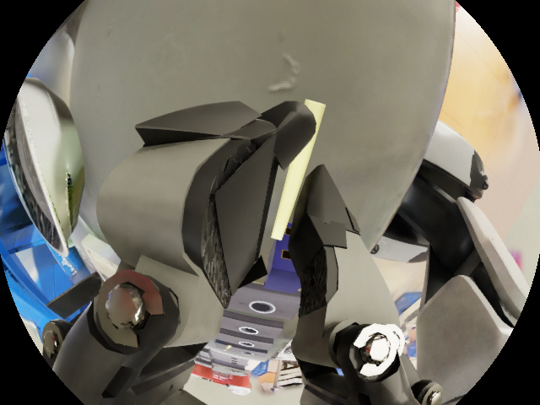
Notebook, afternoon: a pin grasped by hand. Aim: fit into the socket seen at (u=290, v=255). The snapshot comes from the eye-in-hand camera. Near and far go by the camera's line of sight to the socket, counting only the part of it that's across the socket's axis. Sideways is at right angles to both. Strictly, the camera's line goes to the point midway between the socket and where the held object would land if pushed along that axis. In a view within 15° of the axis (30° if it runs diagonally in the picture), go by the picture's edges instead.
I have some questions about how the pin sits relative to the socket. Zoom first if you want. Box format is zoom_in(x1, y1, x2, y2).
zoom_in(240, 190, 340, 290)
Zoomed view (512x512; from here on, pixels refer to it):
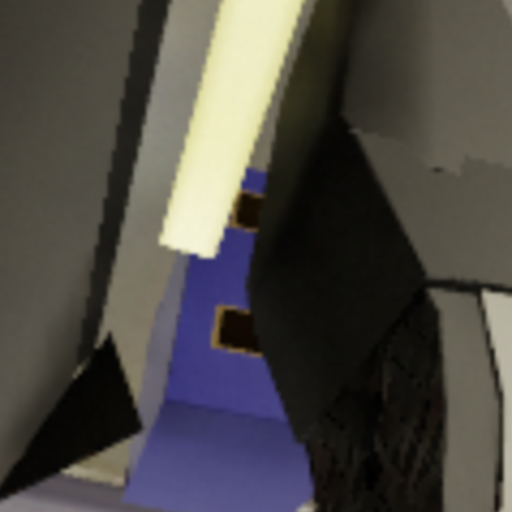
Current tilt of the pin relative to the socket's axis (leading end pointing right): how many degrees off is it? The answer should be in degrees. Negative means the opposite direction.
1
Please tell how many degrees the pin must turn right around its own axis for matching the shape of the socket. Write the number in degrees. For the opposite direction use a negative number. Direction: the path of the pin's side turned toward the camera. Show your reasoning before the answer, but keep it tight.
Across its leading end, its midline runs from [162, 235] to [215, 250]
Matched to the socket, that would run from [161, 237] to [215, 248]
So it's rolled about 5° left
Final answer: 5
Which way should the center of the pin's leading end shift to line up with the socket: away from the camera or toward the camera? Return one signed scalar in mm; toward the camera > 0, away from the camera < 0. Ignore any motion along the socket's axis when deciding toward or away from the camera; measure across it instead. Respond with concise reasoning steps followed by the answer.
Leading end at [188, 243], socket at [258, 333]
Gap along the axis ≈ 2.5 mm
Pushed straight in, it lands at [184, 255]
Its miss has a component of 44.7 px away from the camera
Scale that way ≈ 8.91 px/mm
Offset = 44.7 / 8.91 = 5.0 mm
Final answer: 5.0
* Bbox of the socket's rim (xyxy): [217, 307, 297, 359]
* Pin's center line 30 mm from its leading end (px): [252, 35]
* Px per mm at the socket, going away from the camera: 9.2
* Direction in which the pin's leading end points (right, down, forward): [-0.13, 0.65, 0.75]
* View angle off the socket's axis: 27°
